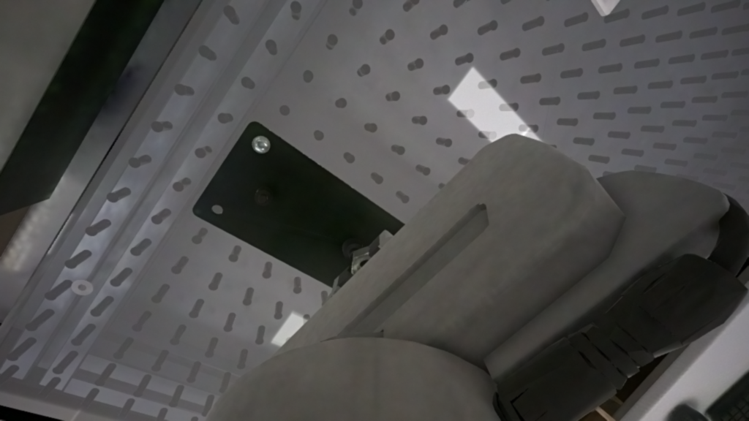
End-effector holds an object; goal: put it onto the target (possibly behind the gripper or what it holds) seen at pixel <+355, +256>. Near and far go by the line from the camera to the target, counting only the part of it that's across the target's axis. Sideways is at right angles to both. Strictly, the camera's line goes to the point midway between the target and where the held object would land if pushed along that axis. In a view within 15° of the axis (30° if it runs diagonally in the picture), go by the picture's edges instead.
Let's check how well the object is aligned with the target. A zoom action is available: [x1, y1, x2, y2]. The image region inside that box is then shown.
[340, 210, 440, 310]
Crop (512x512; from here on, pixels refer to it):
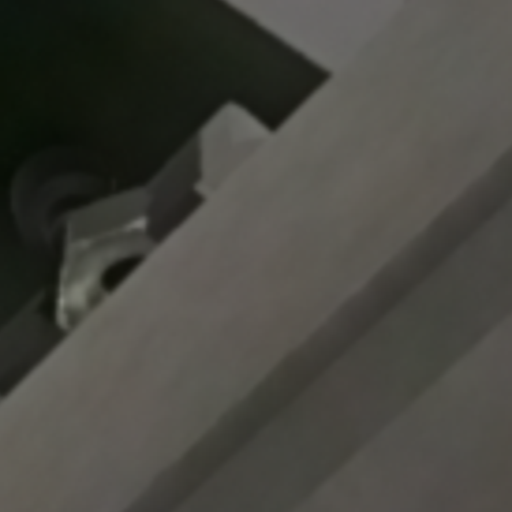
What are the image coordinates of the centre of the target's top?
(80, 238)
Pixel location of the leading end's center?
(138, 258)
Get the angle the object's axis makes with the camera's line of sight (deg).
27°
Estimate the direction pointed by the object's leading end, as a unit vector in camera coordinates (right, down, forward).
[-0.03, -0.31, 0.95]
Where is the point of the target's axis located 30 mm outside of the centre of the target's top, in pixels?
(126, 354)
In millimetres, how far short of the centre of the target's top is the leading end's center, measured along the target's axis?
9.8 mm
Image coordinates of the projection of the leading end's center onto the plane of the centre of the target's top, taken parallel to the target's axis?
(123, 225)
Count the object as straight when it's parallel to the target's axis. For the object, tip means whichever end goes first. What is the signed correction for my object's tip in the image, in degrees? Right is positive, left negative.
-11°
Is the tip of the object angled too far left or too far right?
Too far right
